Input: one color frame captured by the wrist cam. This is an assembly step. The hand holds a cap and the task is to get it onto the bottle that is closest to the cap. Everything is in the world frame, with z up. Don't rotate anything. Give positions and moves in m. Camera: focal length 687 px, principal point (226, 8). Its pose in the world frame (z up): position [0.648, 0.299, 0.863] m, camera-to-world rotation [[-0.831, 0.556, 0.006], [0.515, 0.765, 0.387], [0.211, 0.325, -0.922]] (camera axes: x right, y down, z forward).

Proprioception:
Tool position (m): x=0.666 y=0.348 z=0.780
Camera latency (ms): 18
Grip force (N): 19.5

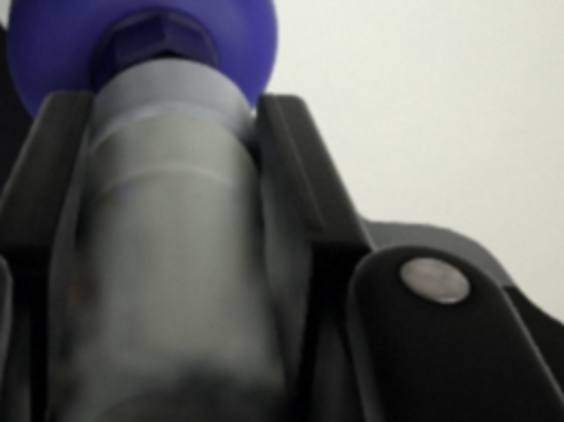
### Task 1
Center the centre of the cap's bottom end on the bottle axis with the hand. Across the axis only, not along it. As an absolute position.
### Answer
x=0.664 y=0.345 z=0.780
